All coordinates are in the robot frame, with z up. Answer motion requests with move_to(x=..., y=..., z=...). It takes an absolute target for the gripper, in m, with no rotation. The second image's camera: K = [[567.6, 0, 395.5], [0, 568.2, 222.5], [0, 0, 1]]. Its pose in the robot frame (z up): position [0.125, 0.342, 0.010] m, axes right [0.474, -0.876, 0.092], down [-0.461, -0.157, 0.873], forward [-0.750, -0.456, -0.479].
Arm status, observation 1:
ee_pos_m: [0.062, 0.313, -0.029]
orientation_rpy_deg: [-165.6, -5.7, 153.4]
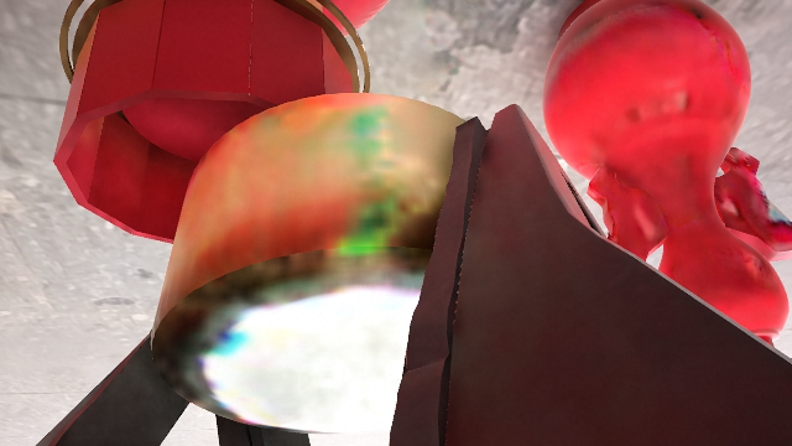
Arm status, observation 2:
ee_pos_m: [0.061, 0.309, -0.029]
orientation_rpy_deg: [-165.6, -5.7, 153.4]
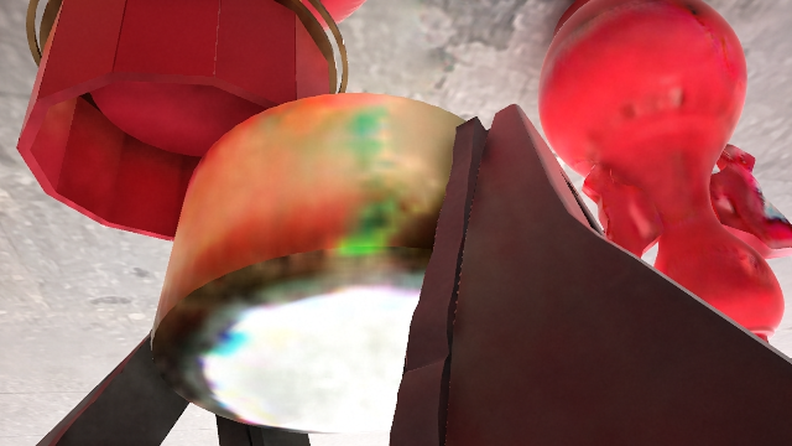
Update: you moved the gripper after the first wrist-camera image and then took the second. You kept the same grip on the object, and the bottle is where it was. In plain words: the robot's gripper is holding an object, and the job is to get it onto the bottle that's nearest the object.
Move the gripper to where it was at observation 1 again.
move_to(x=0.062, y=0.313, z=-0.029)
